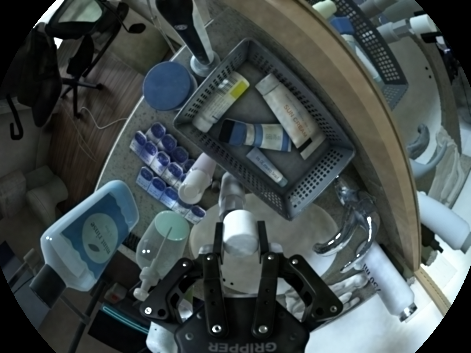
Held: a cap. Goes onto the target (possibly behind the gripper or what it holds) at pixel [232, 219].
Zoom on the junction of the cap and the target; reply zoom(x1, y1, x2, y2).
zoom(170, 170, 270, 270)
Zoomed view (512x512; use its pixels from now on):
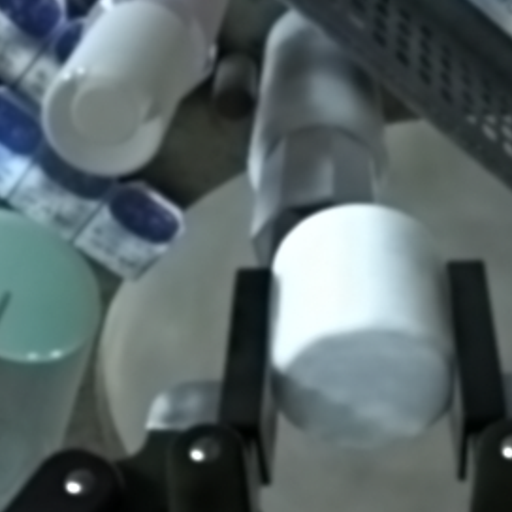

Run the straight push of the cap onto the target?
Not yet. Swing the cap's rear end 2.6° closer to the camera, pivoting on its leading end. Move the cap 8.6 mm left and 3.3 mm farther from the camera. Then slide it straight on.

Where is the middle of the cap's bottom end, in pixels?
(359, 270)

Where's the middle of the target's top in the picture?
(317, 251)

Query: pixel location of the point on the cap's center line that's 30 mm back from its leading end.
(363, 375)

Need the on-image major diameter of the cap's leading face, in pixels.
168 px

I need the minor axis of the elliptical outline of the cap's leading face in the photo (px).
129 px

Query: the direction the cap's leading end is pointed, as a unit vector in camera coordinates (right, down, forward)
[0.00, -0.40, 0.92]

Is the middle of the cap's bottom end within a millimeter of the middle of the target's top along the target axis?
No

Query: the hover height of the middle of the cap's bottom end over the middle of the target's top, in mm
11.6 mm

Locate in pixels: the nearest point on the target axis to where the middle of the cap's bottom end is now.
(317, 283)

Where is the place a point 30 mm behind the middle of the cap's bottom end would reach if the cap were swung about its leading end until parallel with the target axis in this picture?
(364, 369)

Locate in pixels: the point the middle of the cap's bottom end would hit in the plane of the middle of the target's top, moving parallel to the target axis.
(357, 238)

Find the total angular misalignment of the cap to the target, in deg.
2.6°
